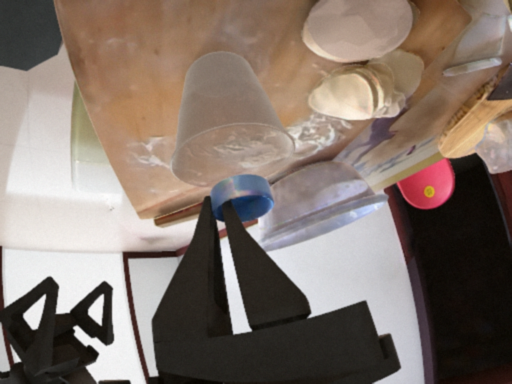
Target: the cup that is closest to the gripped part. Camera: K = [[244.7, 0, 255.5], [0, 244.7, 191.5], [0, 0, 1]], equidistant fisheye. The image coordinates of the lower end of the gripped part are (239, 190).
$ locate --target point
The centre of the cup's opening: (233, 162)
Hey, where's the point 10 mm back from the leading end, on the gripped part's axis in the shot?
(242, 206)

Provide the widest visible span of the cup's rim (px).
124 px

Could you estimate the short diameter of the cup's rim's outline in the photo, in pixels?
59 px

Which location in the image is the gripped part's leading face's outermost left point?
(210, 196)

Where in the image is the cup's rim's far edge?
(238, 184)

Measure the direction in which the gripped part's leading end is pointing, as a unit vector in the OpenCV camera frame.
[-0.20, -0.86, 0.47]

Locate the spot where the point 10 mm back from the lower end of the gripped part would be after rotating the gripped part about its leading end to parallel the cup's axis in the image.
(243, 207)

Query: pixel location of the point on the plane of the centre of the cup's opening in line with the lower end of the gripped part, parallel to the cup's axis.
(234, 162)

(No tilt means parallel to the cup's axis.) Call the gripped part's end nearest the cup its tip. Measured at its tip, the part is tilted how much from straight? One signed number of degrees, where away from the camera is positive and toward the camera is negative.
+9°

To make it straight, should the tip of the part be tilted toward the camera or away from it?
The tip should be tilted 9° toward the camera.
